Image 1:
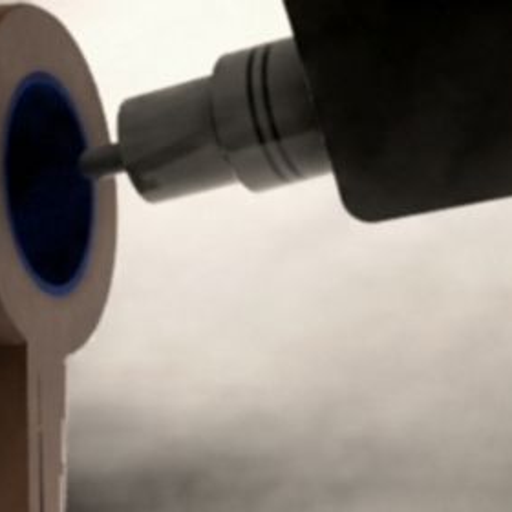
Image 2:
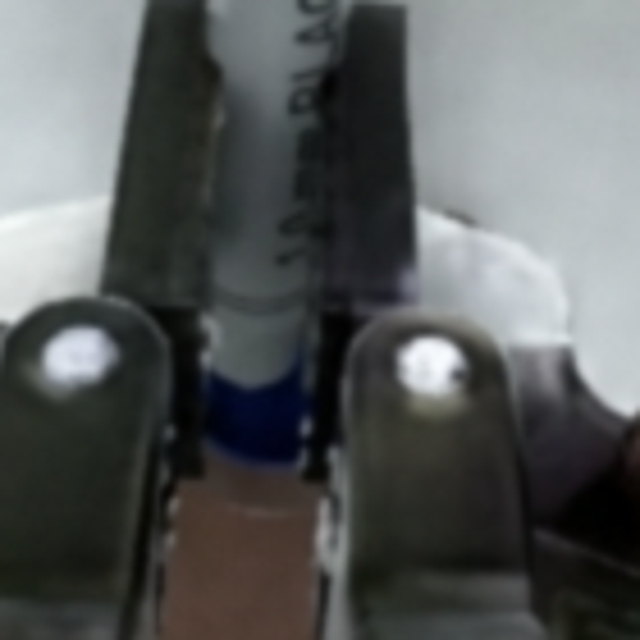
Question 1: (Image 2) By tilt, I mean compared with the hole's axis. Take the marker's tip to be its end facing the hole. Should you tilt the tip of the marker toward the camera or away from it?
toward
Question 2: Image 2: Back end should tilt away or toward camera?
away
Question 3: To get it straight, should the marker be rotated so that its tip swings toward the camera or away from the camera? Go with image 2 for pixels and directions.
Toward the camera
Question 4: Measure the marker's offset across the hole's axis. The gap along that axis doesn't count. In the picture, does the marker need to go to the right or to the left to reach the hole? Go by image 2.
It needs to go to the right.
